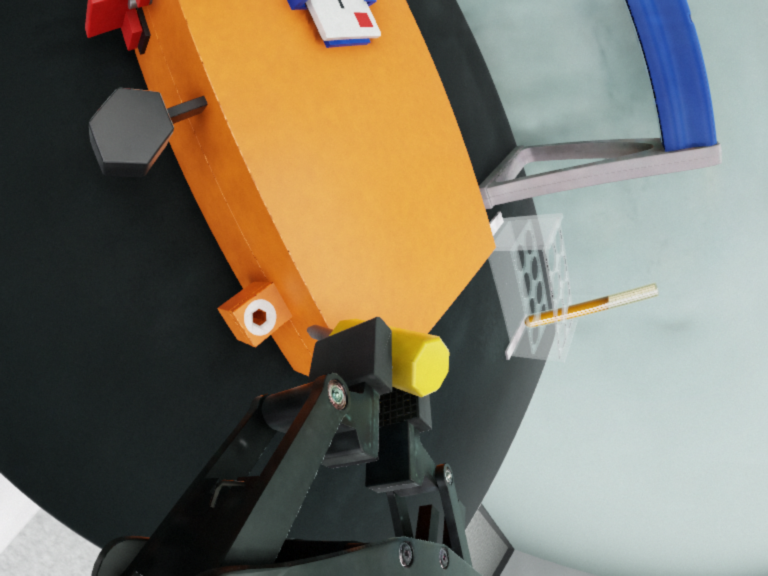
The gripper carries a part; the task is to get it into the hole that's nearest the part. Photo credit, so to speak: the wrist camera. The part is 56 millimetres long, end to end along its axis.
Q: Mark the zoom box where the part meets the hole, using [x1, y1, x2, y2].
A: [240, 250, 350, 360]
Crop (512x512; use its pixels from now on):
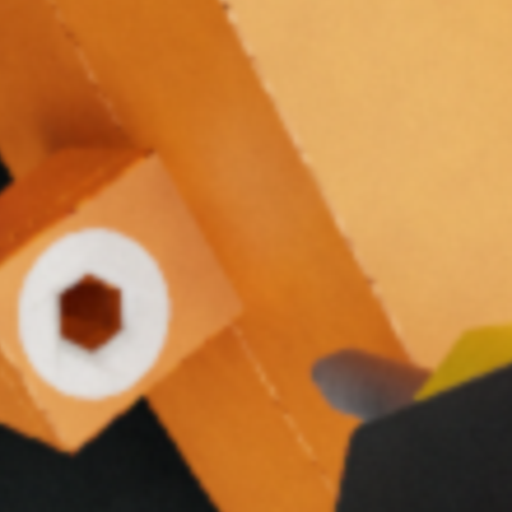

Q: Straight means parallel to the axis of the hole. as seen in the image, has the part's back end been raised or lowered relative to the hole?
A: it's been lowered.

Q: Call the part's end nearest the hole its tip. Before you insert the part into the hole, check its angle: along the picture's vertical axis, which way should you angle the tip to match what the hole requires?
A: Down

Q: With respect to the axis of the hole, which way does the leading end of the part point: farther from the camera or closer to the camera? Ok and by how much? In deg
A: Farther, 2 deg

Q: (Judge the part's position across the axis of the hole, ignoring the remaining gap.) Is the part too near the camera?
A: No

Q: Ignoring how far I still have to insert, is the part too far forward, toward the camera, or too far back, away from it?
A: It's too far back.
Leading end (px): [322, 371]
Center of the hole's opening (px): [95, 314]
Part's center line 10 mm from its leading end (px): [393, 394]
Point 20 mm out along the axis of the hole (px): [201, 338]
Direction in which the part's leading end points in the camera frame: [-0.68, -0.07, 0.73]
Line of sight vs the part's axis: 32 deg
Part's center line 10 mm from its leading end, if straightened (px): [398, 387]
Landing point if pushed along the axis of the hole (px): [157, 333]
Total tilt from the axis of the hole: 4 deg
